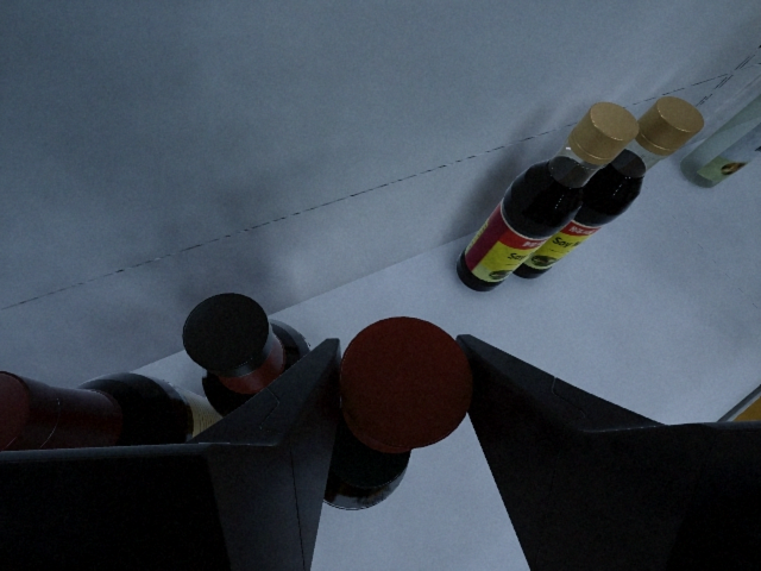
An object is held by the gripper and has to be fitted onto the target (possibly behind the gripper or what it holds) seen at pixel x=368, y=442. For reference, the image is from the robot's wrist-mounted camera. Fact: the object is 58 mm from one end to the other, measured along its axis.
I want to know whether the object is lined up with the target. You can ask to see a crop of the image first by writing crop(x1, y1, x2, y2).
crop(260, 250, 500, 490)
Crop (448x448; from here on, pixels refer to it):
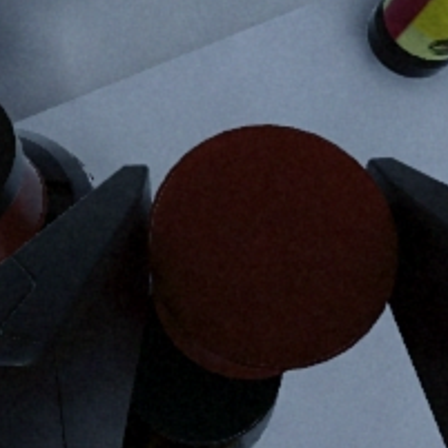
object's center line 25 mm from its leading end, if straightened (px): (270, 262)
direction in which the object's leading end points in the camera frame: [-0.04, 0.38, 0.92]
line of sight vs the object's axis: 6.3 deg
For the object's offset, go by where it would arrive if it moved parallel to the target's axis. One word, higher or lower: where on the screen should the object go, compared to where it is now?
lower
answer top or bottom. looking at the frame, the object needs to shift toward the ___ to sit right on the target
bottom
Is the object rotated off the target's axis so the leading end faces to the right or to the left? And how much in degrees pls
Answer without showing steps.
5.6 deg right
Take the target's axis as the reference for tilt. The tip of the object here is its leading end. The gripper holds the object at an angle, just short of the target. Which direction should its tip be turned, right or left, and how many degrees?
Left, 5.6 degrees
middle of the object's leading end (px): (246, 280)
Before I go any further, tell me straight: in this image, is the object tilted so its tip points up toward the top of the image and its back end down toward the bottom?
Yes
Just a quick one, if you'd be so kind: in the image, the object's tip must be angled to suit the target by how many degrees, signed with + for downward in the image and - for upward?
+2.3°
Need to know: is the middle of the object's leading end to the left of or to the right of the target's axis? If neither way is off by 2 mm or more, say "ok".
right
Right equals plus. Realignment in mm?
-8 mm
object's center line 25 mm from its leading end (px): (256, 268)
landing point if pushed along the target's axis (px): (242, 283)
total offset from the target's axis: 17 mm
